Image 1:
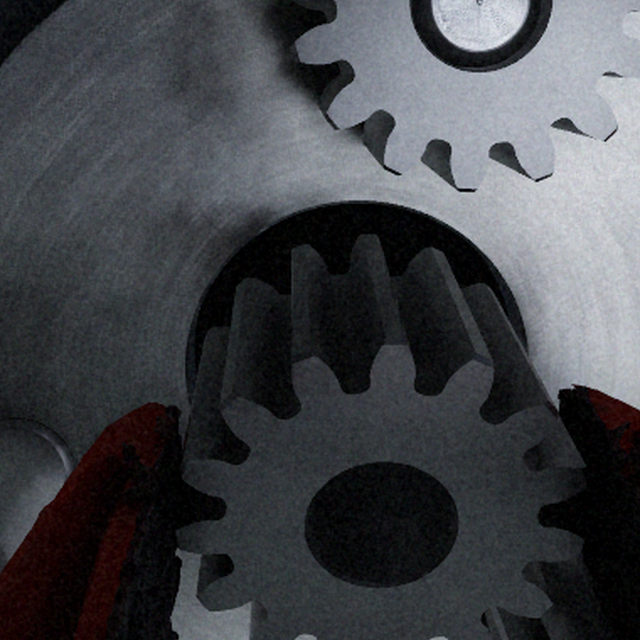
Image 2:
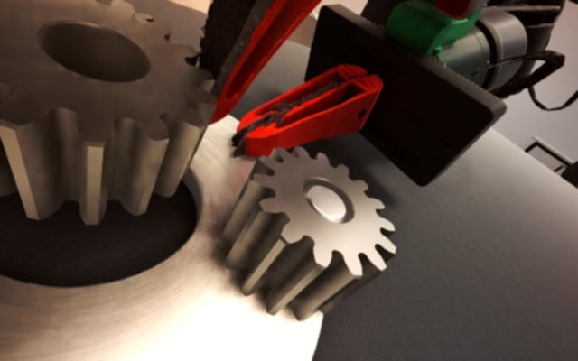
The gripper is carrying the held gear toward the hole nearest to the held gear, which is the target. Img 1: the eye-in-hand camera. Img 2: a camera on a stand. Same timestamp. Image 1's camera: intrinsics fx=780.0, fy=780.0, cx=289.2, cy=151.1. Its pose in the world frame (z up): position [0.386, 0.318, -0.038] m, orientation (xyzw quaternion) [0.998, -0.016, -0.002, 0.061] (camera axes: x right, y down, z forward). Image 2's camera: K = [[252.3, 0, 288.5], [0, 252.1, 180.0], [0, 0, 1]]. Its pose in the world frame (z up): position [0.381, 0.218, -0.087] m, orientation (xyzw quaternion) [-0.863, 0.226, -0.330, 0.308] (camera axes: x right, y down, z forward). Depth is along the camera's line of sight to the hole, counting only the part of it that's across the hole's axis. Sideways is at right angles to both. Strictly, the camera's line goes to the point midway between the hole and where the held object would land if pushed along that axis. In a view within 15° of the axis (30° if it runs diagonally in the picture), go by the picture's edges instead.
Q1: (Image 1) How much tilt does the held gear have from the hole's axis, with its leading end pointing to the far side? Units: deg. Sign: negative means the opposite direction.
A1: -9.7

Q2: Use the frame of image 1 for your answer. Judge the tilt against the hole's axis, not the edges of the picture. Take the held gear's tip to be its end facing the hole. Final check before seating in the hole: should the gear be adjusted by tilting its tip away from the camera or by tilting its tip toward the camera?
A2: It should be adjusted by tilting its tip 9.7° away from the camera.

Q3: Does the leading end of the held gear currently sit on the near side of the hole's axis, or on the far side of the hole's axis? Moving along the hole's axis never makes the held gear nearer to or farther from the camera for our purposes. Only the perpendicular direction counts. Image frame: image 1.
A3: Near side
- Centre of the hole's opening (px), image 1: (356, 369)
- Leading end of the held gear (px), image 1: (359, 381)
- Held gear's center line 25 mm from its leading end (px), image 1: (380, 522)
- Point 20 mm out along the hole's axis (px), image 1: (370, 433)
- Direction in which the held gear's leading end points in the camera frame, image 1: [0.00, -0.29, 0.96]
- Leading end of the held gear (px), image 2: (95, 144)
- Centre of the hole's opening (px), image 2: (104, 192)
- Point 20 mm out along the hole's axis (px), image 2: (104, 133)
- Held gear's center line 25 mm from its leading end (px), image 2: (99, 53)
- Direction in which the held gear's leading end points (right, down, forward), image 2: [-0.52, 0.55, 0.65]
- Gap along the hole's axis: 13 mm
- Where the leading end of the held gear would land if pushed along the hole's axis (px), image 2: (97, 182)
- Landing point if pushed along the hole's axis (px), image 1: (351, 344)
